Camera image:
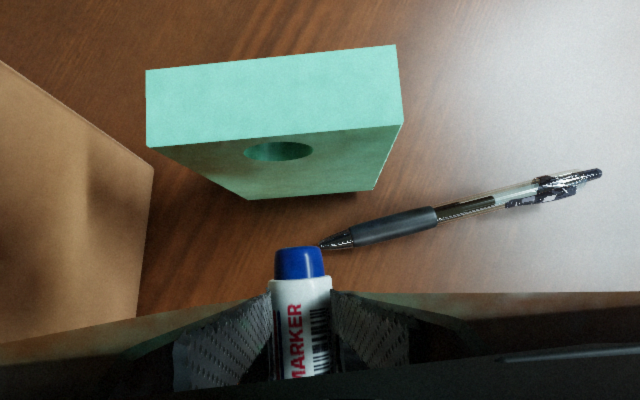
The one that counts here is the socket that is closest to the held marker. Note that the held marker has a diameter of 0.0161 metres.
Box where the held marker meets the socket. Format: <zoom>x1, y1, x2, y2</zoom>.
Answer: <zoom>100, 30, 470, 400</zoom>
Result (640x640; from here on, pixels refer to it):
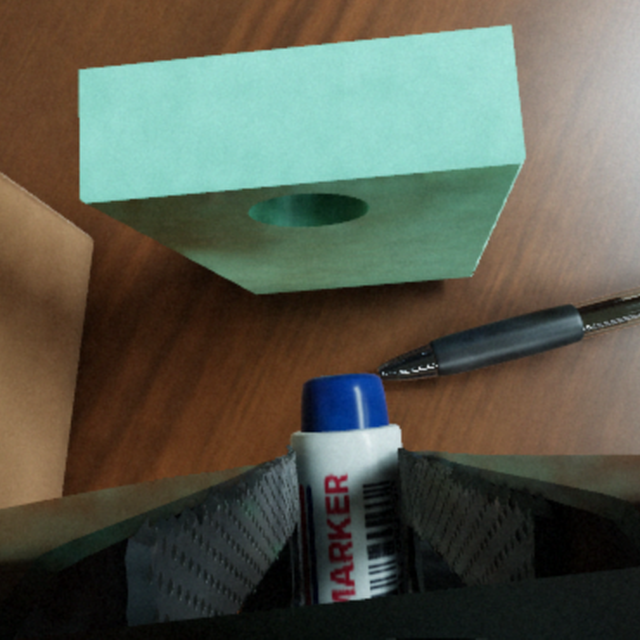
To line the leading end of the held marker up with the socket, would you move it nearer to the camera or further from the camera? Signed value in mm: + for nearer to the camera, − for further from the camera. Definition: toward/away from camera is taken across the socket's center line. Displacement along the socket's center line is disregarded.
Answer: -2.1
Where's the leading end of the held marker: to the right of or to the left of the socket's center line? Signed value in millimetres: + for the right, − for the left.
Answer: 3.3
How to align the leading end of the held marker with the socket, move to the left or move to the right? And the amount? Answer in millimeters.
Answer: left, 3.3 mm
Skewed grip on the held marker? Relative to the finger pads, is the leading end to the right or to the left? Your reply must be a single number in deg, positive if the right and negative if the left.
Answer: -2
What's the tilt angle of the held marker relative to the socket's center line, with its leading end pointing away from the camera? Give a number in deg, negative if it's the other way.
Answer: 1
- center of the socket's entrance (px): [309, 211]
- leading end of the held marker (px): [341, 375]
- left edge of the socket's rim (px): [248, 214]
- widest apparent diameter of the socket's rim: 121 px
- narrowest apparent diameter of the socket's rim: 33 px
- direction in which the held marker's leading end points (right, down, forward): [-0.08, -0.99, 0.15]
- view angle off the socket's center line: 74 degrees
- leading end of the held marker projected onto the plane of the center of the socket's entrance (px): [330, 206]
